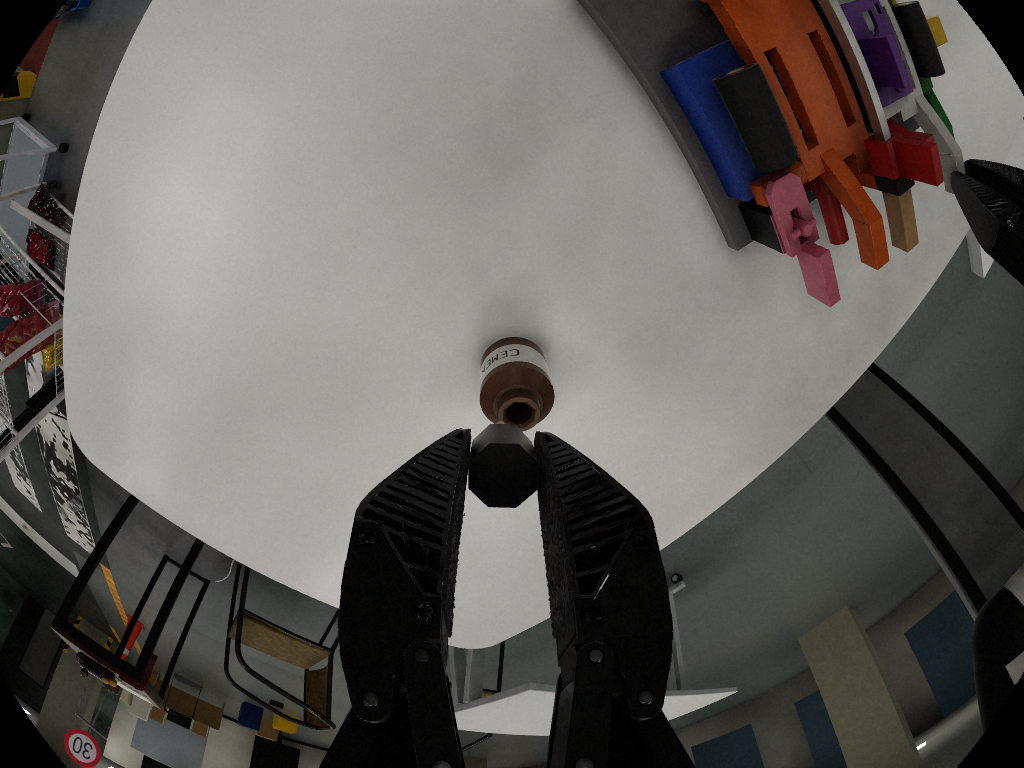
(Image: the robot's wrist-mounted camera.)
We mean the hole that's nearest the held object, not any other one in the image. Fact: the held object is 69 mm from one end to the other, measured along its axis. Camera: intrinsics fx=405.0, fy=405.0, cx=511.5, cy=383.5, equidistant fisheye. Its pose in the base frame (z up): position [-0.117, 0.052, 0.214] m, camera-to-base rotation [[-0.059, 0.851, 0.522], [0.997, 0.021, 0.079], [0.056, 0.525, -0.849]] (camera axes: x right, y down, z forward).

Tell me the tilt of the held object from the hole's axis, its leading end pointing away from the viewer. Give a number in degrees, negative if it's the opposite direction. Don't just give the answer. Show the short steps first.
If it were straight, the held object would be seen about 38° from end-on
It's seen about 14° from end-on
Its back end leans 38 - 14 = 24° toward the viewer, so its leading end points away from the viewer
Answer: 24

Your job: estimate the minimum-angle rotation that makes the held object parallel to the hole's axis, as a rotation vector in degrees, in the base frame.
[-2, 24, 0]

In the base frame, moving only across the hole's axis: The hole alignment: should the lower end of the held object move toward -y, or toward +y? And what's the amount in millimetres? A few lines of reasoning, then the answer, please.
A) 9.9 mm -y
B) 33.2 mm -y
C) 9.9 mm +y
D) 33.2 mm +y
Move to the right ≈ 9.7 mm, along [-0.13, 0.99, 0.00]
Move away from the viewer ≈ 2.0 mm, along [0.99, 0.13, 0.00]
y: 9.7 × 0.99 + 2.0 × 0.13 = 9.9 mm
Answer: C

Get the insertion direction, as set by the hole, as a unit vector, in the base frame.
[0.00, 0.00, -1.00]

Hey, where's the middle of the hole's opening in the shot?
(519, 415)

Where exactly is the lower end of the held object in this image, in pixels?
(500, 424)

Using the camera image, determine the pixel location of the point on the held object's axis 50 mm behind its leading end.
(502, 457)

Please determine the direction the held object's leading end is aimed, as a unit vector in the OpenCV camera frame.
[-0.04, -0.14, 0.99]

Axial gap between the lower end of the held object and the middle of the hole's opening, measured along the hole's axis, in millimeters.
9.3 mm

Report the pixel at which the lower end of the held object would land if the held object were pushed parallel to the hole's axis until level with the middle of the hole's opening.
(499, 413)

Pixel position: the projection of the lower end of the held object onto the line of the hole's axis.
(520, 426)

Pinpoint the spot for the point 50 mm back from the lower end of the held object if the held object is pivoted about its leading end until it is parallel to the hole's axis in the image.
(504, 503)

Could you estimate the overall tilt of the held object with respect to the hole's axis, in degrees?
24 deg
